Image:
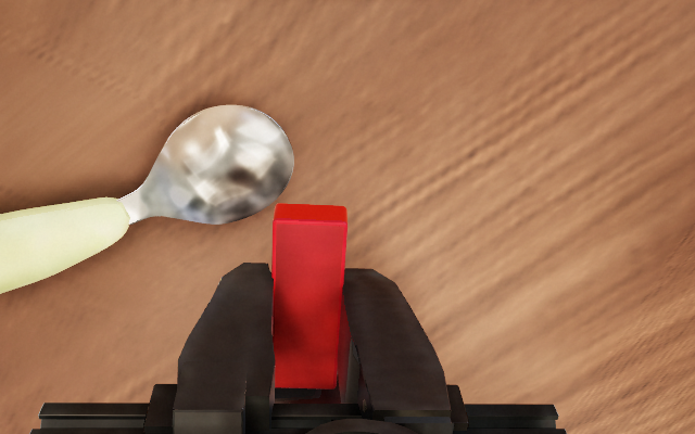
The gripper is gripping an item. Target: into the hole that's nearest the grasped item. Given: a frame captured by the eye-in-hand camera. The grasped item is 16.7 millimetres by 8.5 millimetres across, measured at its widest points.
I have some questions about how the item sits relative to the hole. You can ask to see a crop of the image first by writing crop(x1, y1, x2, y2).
crop(160, 124, 470, 434)
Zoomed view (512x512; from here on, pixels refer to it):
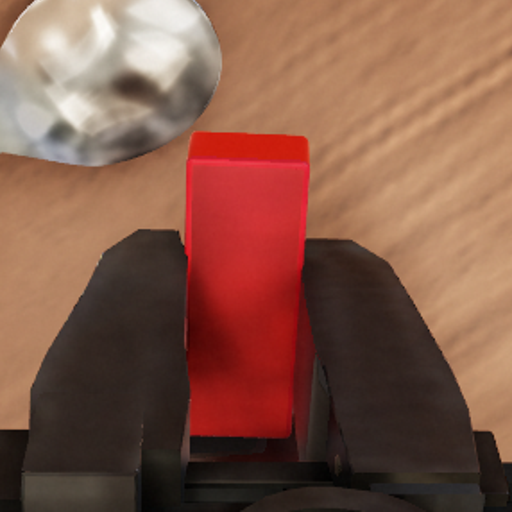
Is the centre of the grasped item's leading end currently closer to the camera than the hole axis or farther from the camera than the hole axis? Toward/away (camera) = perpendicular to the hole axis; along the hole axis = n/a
Closer
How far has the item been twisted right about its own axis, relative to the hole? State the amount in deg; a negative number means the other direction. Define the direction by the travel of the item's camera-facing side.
4
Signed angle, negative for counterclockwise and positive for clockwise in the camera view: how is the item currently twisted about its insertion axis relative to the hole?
-4°
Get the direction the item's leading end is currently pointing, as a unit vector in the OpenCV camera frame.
[-0.07, 0.87, 0.49]
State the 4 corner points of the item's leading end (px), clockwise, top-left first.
[185, 399], [290, 403], [291, 441], [181, 437]
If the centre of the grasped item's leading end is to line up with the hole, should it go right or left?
Left
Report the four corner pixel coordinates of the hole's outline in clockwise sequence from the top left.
[148, 405], [261, 396], [256, 448], [137, 458]
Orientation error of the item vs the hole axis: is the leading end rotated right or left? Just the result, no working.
Left
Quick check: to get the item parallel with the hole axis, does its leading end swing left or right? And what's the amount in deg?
15° right
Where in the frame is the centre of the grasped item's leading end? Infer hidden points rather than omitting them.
[237, 419]
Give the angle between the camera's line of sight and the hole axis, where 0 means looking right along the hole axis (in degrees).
44
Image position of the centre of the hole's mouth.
[200, 426]
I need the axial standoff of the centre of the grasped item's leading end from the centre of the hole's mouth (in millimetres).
2.6
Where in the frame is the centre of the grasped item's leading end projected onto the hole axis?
[196, 415]
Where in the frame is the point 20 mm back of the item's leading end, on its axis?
[242, 317]
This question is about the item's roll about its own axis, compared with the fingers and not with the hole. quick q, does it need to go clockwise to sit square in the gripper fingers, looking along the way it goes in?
no
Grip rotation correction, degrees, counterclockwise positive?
+2°
